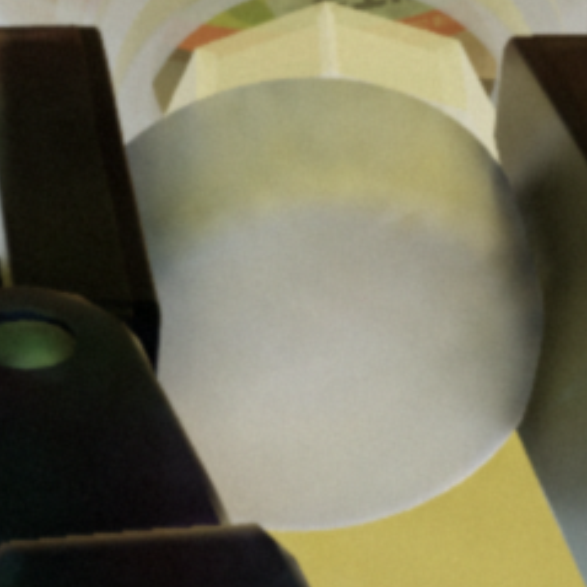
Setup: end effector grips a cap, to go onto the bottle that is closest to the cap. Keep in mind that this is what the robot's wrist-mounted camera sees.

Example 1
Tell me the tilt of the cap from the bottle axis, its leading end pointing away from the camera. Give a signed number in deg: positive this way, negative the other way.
2
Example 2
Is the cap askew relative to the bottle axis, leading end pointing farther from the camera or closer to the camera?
Farther
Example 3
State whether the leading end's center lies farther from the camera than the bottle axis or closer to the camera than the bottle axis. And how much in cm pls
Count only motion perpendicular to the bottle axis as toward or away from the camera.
0.03 cm farther
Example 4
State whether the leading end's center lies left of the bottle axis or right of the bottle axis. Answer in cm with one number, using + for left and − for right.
0.27
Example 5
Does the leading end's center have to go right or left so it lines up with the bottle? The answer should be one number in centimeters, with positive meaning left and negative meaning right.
-0.27
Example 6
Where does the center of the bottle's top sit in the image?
(332, 216)
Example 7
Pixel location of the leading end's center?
(291, 260)
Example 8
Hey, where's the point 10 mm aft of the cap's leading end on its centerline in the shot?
(312, 365)
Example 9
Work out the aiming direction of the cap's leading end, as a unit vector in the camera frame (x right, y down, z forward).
[0.01, -0.56, 0.83]
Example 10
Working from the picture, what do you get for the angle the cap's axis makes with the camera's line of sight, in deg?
39
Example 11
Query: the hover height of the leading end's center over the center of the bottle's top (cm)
0.37
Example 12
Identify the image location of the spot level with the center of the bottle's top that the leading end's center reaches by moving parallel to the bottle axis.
(289, 221)
